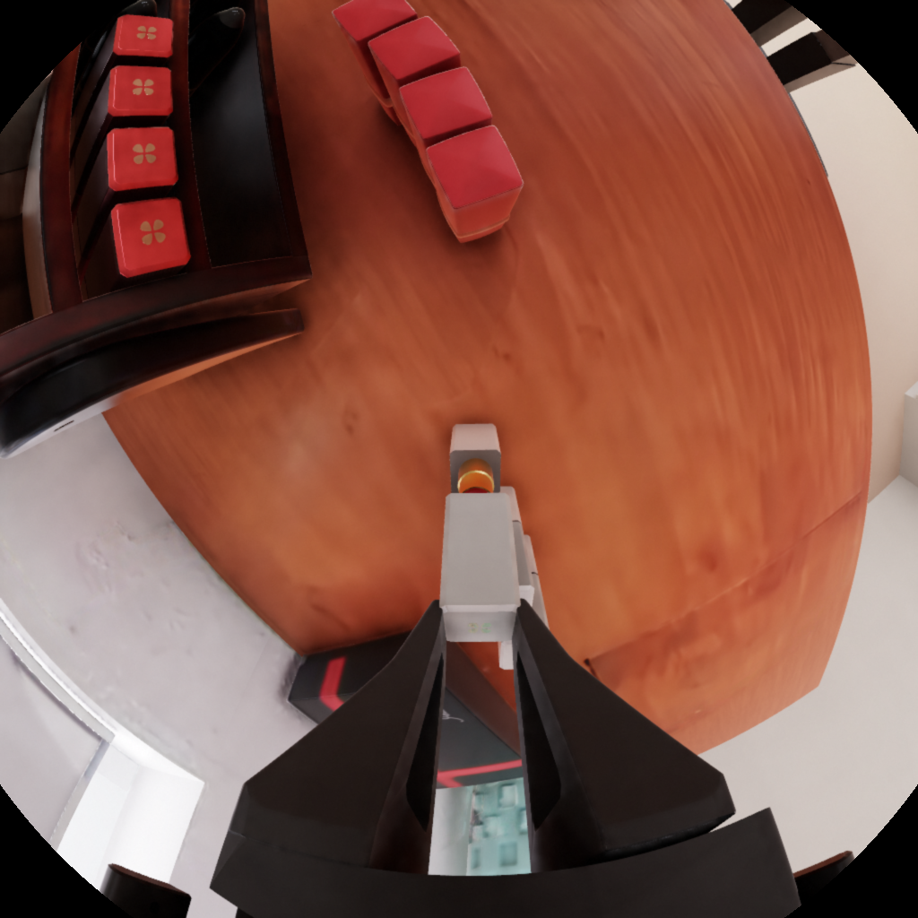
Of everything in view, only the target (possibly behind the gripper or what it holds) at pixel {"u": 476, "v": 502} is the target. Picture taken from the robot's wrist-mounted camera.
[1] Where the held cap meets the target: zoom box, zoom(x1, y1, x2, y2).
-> zoom(390, 460, 560, 630)
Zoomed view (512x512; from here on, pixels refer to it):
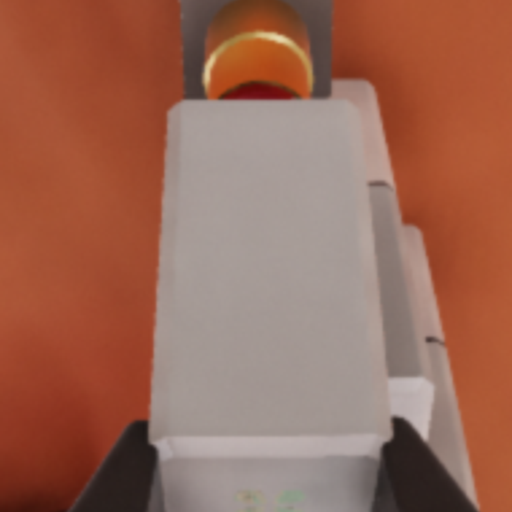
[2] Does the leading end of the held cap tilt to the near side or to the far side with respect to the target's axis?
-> Near side
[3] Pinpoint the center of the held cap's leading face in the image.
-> (263, 166)
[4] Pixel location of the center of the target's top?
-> (260, 126)
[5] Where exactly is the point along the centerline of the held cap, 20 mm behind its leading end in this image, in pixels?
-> (266, 303)
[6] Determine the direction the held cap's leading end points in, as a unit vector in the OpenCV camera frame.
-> [0.02, -0.62, 0.79]
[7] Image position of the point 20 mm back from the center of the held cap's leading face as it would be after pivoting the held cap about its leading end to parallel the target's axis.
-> (266, 270)
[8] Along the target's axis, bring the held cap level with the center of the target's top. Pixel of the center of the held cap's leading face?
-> (262, 127)
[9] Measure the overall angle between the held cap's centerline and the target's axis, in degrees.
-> 14
